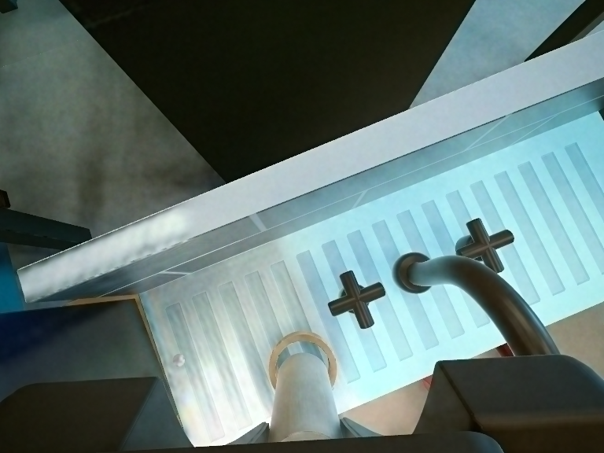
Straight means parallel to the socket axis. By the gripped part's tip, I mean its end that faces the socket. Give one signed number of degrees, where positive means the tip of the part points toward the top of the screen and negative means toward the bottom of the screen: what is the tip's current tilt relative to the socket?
6
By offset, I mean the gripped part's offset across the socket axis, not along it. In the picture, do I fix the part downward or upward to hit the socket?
Fix it upward in the picture.
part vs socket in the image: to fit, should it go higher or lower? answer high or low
high
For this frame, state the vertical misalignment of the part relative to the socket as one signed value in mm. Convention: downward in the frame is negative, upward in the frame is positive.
-4 mm
